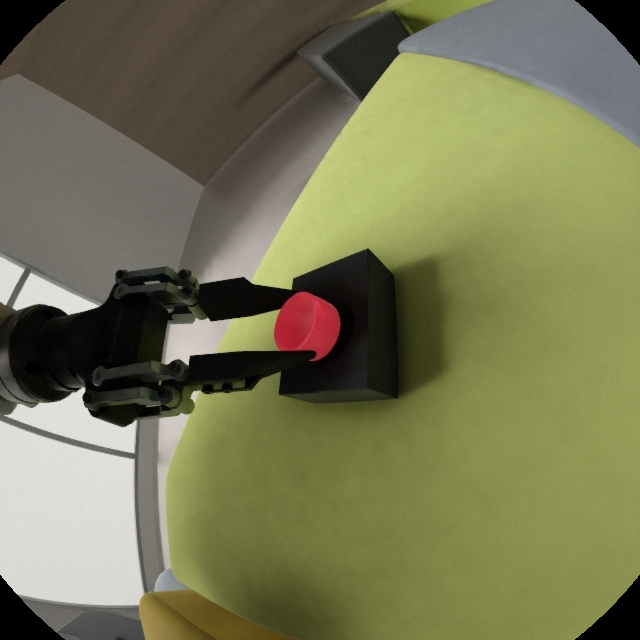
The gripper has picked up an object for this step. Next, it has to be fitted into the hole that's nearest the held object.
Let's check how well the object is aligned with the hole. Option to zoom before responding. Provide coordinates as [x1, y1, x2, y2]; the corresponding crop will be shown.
[280, 270, 390, 380]
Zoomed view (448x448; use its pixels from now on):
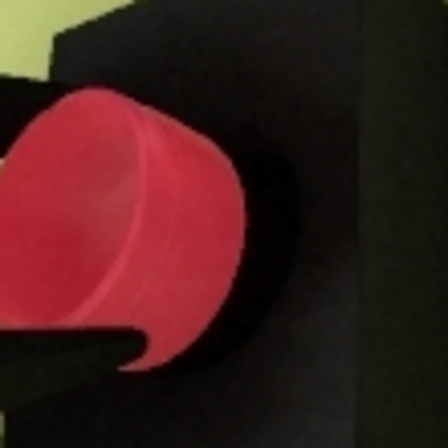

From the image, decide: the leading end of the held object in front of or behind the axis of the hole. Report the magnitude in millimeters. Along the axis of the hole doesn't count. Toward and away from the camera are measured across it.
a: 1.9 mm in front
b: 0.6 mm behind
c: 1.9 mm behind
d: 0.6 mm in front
c

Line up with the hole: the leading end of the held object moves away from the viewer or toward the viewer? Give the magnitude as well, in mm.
1.9 mm toward

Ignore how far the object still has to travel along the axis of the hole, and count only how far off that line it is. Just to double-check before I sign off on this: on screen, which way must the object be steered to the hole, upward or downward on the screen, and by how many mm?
Upward, 2.6 mm

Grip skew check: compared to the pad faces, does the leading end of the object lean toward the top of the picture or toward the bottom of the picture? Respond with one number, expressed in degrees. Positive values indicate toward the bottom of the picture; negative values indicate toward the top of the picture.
1

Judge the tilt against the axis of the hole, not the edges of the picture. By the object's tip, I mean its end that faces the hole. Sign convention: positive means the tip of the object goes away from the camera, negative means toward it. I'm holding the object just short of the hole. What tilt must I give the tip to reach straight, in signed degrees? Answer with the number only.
3

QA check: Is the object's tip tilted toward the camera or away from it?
The tip is tilted 3° toward the camera.

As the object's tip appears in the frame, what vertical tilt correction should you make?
Tip tilted down
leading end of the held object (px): [160, 254]
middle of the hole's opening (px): [186, 245]
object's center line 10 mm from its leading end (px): [103, 230]
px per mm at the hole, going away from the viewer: 5.5
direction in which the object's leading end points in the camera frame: [0.70, 0.32, 0.64]
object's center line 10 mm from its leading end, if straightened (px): [109, 227]
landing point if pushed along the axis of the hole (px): [167, 257]
